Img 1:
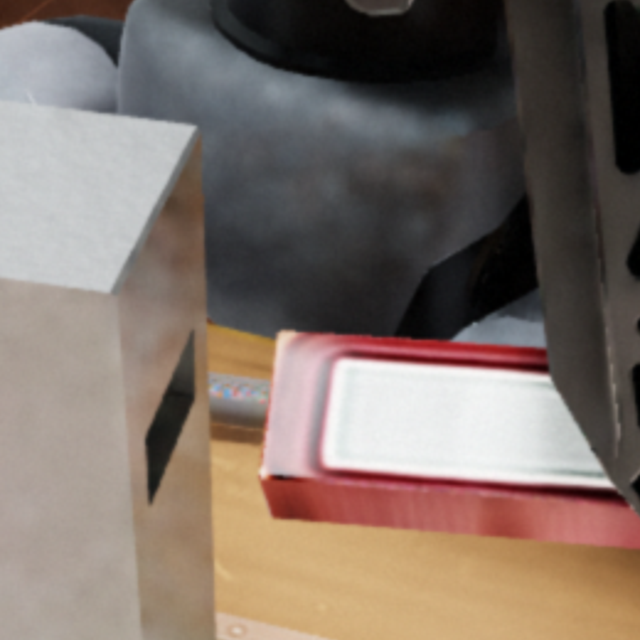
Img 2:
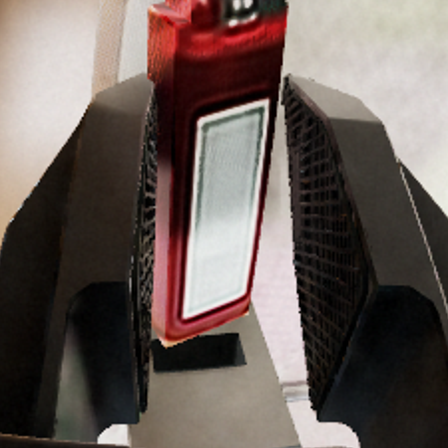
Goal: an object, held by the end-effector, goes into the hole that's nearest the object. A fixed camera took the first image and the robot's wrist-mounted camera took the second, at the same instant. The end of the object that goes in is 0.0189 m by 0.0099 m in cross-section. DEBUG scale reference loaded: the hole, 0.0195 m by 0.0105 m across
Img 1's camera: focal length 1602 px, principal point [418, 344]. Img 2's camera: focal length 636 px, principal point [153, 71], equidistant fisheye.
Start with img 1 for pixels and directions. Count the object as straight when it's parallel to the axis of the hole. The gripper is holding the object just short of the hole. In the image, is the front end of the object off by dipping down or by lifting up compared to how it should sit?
down

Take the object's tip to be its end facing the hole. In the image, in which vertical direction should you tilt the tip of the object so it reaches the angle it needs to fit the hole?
Up

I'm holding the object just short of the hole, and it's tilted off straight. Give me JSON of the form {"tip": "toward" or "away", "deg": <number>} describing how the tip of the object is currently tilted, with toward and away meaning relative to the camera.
{"tip": "away", "deg": 3.8}

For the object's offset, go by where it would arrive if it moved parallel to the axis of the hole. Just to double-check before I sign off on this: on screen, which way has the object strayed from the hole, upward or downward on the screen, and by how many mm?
Upward, 0.7 mm

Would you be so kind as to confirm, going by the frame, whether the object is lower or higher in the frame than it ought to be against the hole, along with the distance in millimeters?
Higher, 0.7 mm

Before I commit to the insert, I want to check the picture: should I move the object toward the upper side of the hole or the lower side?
Move it toward the lower side in the picture.
